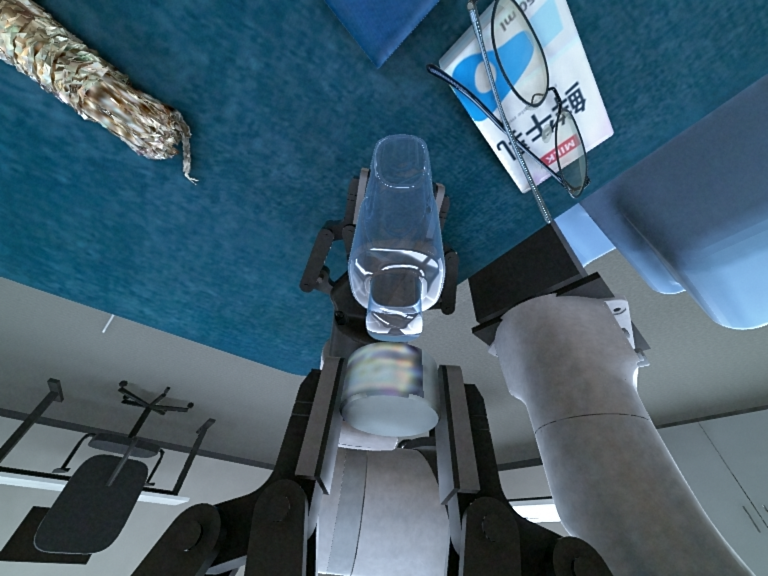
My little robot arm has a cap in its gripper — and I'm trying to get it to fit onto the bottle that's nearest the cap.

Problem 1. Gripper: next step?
Tilt the cap's tail end 3.1° to the far side, pivoting on its leading end. Shift the cap 6.8 mm to the far side. Then slide it straight on.
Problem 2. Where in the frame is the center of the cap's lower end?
(392, 369)
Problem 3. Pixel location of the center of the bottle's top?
(394, 326)
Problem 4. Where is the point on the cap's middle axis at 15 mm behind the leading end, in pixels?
(390, 408)
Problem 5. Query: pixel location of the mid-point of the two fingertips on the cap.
(390, 388)
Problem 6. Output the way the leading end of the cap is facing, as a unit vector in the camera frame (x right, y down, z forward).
[0.06, -0.69, 0.72]
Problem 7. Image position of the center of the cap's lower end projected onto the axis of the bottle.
(391, 377)
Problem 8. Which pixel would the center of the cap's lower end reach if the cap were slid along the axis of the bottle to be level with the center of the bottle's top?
(394, 317)
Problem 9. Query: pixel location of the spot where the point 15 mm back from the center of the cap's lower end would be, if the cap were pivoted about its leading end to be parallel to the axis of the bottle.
(390, 409)
